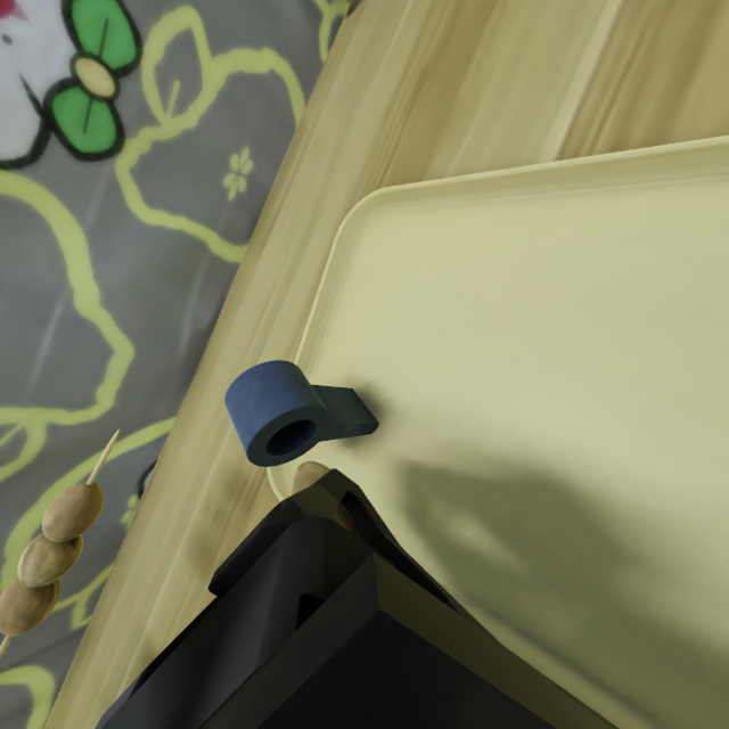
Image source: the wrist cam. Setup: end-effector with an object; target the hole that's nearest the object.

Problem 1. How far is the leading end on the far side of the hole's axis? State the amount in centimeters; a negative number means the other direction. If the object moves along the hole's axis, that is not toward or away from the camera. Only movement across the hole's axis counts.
-0.45
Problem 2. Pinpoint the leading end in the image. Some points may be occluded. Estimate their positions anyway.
(303, 463)
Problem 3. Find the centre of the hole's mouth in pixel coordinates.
(291, 437)
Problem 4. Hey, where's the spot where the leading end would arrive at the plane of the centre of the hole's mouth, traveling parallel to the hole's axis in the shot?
(287, 434)
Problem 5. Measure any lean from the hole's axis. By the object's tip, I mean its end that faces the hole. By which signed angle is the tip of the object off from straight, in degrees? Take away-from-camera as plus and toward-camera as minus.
-4°
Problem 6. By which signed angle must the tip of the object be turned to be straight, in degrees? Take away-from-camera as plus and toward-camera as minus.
+4°
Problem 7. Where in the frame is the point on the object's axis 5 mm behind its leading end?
(308, 473)
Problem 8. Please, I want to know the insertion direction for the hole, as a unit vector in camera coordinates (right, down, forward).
[-0.53, -0.63, 0.56]
